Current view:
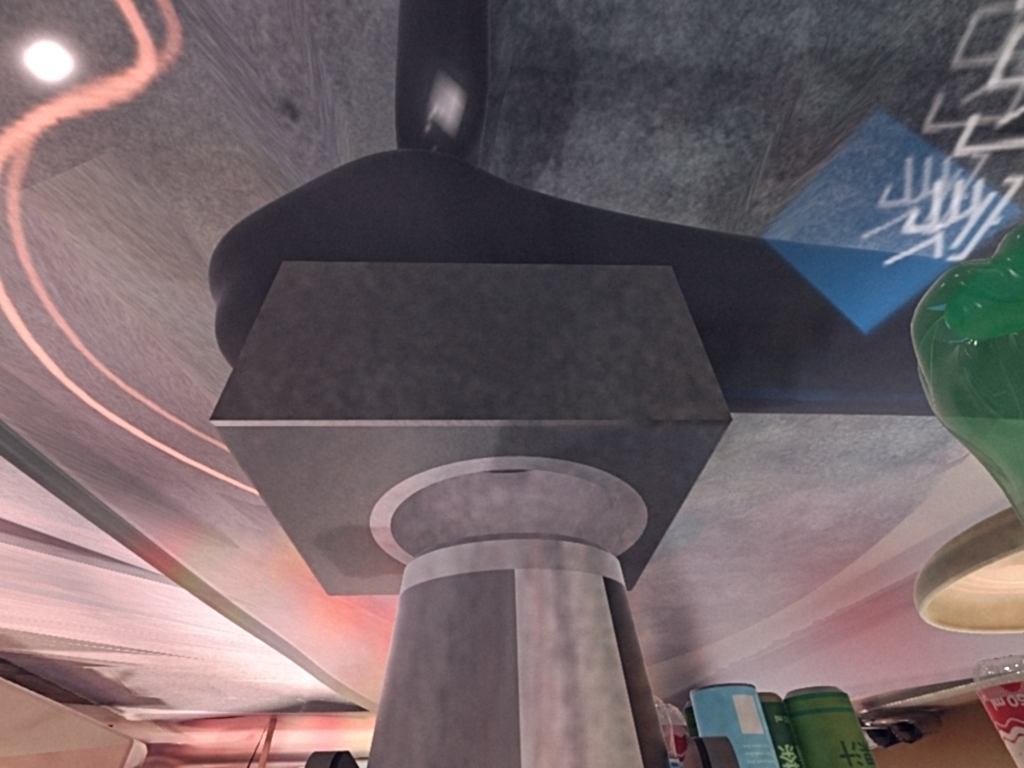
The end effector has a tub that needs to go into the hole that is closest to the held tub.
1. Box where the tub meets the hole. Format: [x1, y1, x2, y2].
[210, 308, 670, 768]
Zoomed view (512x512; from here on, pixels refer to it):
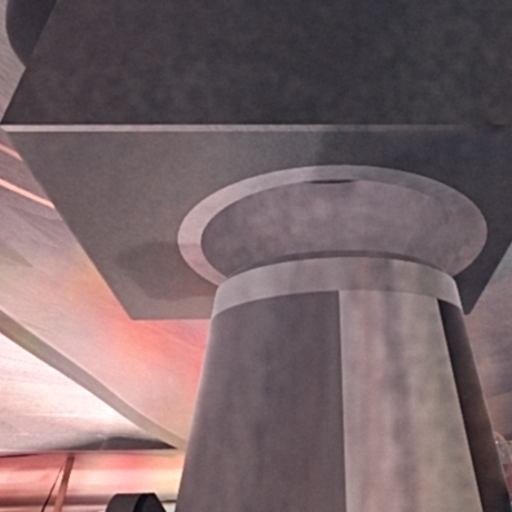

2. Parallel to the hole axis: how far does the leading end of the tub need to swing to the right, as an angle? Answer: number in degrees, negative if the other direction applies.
0

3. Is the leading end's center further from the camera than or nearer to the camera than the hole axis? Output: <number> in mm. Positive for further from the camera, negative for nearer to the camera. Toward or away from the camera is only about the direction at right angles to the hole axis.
0.7

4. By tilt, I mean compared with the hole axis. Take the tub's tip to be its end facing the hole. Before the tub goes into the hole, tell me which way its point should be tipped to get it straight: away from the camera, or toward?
Away

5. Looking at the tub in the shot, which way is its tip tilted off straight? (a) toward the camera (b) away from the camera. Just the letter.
a
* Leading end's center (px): (336, 286)
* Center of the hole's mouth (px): (333, 249)
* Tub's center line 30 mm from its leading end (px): (341, 448)
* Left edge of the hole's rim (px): (202, 253)
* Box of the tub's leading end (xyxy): [220, 248, 451, 314]
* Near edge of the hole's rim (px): (331, 179)
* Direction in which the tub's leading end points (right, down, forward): [-0.03, -0.82, 0.57]
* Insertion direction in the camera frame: [-0.03, -0.75, 0.66]
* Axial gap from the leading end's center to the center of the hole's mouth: 8.4 mm
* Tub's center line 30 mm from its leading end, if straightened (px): (340, 446)
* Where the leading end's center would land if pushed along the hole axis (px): (335, 250)
